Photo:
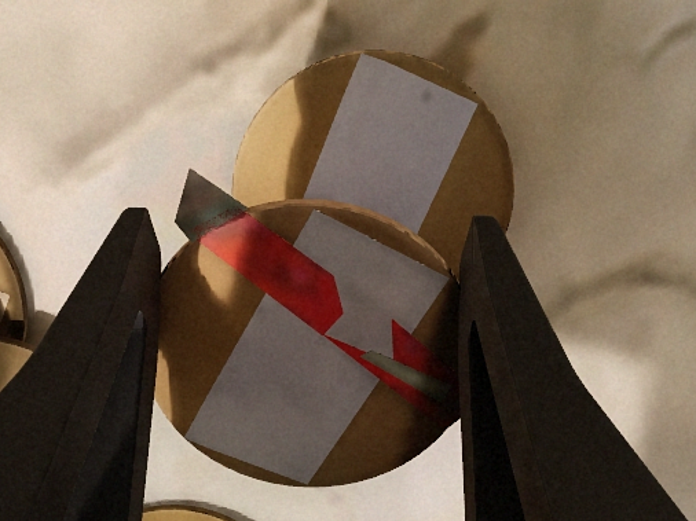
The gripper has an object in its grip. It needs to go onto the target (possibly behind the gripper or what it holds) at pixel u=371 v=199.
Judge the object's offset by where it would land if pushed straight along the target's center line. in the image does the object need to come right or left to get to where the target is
right

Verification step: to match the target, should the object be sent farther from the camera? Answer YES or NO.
NO

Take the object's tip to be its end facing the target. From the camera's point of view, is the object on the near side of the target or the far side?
The far side.

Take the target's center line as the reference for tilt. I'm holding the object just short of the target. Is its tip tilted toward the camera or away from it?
Toward the camera.
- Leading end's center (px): [308, 354]
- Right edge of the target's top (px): [514, 199]
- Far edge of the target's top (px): [369, 330]
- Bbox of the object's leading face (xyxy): [142, 199, 475, 480]
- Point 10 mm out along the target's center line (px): [373, 212]
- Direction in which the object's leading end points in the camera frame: [0.03, -0.51, 0.86]
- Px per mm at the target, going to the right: 5.1
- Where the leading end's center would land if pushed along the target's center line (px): [314, 284]
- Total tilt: 7.9°
